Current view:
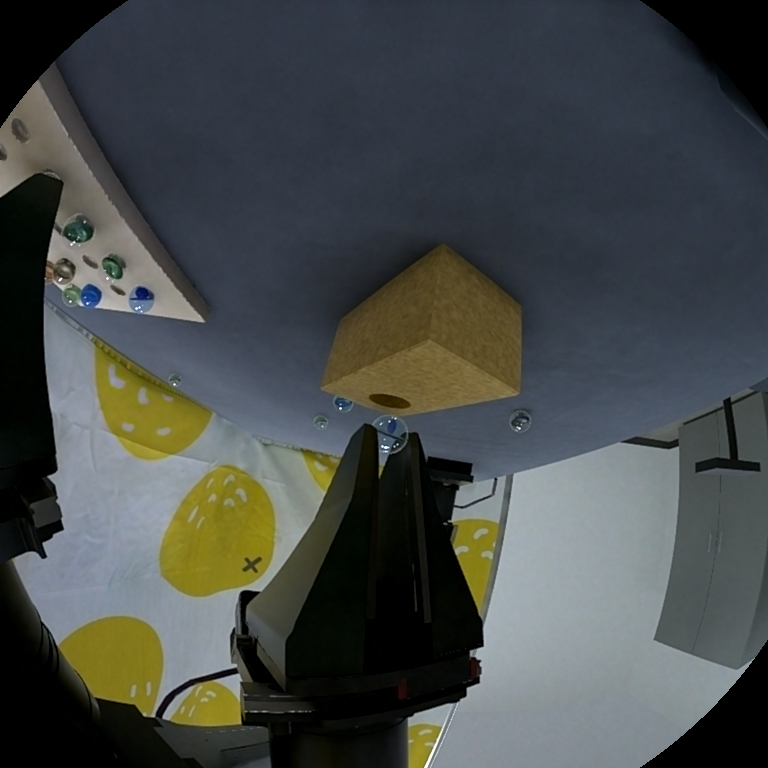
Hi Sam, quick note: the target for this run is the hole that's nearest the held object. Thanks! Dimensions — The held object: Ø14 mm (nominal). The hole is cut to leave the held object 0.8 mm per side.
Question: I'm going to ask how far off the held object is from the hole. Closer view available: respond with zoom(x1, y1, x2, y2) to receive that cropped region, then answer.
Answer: zoom(350, 360, 460, 470)
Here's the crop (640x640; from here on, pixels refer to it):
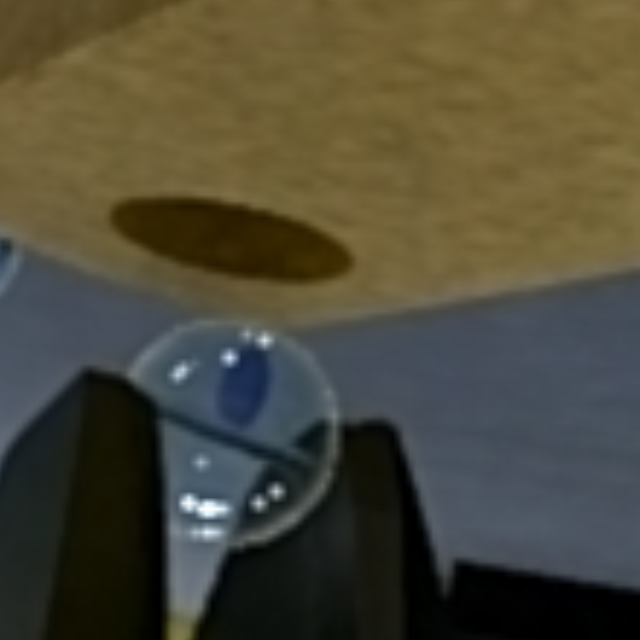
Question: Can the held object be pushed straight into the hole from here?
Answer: Not yet. Tilt the held object's tail end 10 deg to the right and 15 deg toward the viewer, pivoting on its leading end. Shift the held object 3.2 mm to the left and 2.4 mm toward the viewer. Then guide it straight in.
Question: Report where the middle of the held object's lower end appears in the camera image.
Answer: (266, 327)
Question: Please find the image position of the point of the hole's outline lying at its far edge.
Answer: (225, 275)
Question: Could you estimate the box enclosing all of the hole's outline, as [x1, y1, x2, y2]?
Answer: [106, 195, 354, 283]
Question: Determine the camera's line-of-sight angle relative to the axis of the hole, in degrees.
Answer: 73 deg
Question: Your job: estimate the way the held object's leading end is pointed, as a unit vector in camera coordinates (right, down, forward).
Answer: [0.36, -0.93, 0.07]
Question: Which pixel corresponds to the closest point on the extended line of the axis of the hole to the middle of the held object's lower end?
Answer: (216, 307)
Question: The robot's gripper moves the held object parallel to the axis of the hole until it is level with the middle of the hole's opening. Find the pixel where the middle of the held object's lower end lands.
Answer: (278, 262)
